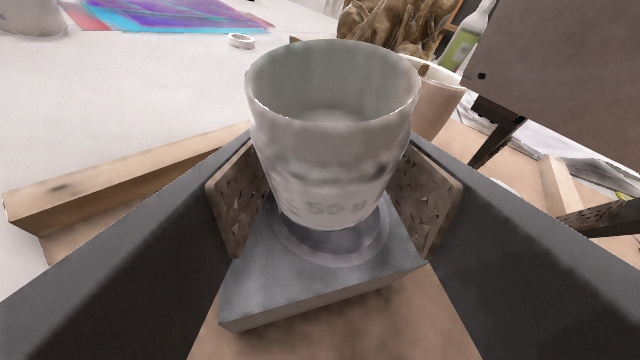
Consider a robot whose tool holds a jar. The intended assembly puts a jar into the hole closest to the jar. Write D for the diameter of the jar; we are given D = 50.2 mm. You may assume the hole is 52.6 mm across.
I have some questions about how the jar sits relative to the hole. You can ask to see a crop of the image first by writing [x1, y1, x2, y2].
[220, 0, 560, 340]
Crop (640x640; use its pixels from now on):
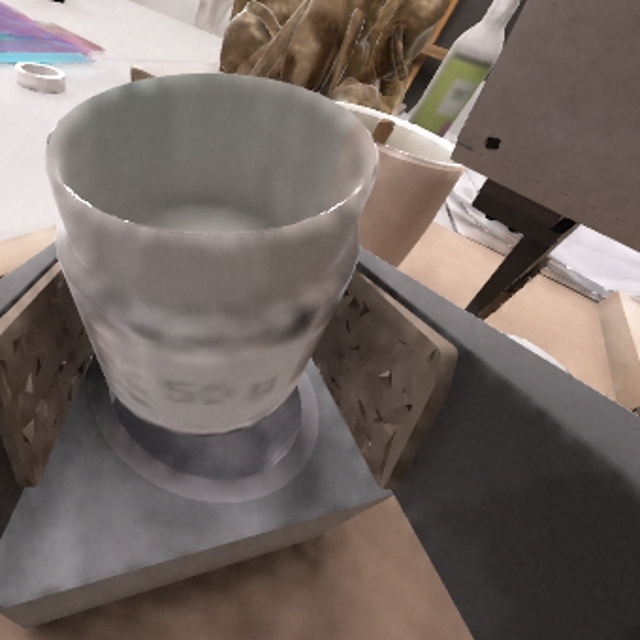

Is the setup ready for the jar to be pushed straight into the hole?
Not yet. Swing the jar's tail end 9.7 deg to the right and 10.9 deg further from the camera, pivoting on its lower end. Move the jar 5.7 mm to the right and 2.5 mm nearer to the camera. Then push it straight in.
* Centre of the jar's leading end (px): [200, 342]
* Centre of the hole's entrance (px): [208, 380]
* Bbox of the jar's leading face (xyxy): [101, 272, 302, 438]
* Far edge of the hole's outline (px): [231, 320]
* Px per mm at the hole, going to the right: 3.7
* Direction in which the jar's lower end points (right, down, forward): [0.01, 0.58, 0.81]
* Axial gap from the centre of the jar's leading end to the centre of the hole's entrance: 10.1 mm
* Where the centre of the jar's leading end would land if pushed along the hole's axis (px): [192, 366]
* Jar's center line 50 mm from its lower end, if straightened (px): [279, 128]
